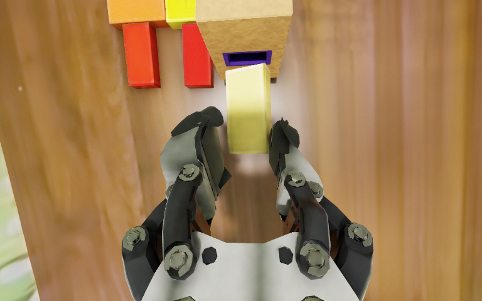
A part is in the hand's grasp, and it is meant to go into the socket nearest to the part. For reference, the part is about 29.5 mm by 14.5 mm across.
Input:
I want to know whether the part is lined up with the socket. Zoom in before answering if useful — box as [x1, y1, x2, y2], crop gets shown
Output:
[160, 0, 360, 200]
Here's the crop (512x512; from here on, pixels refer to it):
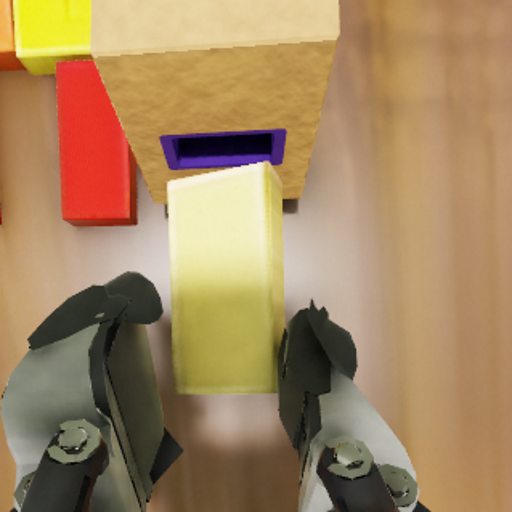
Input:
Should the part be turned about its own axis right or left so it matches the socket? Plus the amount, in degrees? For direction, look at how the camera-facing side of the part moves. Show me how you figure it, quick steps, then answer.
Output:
Across its leading end, its midline runs from (177, 189) to (276, 170)
Matched to the socket, that would run from (172, 183) to (277, 176)
So it's rolled about 17° left
=> Right, 17°
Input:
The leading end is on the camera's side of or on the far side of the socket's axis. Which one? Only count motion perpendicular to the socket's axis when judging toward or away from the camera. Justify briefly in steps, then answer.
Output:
Leading end at (224, 180), socket at (223, 150)
Gap along the axis ≈ 16.2 mm
Pushed straight in, it lands at (224, 125)
Its miss has a component of 25.4 px towards the camera
Scale that way ≈ 2.06 px/mm
Offset = 25.4 / 2.06 = 12.3 mm
=> Camera's side
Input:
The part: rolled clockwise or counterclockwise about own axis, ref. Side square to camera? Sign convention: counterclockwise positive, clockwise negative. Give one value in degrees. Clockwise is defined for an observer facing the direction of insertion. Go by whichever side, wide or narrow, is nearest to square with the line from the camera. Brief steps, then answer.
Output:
Across its leading end, its midline runs from (177, 189) to (276, 170)
Square to the camera, that would run from (172, 182) to (277, 177)
So it's rolled about 19° counterclockwise
=> 19
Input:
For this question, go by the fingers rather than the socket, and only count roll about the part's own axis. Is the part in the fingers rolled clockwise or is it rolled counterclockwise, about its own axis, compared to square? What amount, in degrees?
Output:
Counterclockwise, 20°
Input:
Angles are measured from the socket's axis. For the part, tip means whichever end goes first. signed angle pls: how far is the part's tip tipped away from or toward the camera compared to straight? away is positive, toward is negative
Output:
-6°
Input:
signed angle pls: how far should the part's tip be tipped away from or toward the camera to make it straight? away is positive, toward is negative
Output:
+6°
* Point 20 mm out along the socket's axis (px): (223, 213)
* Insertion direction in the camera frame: [0.00, -1.00, 0.08]
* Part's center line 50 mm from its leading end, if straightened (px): (225, 356)
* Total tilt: 7°
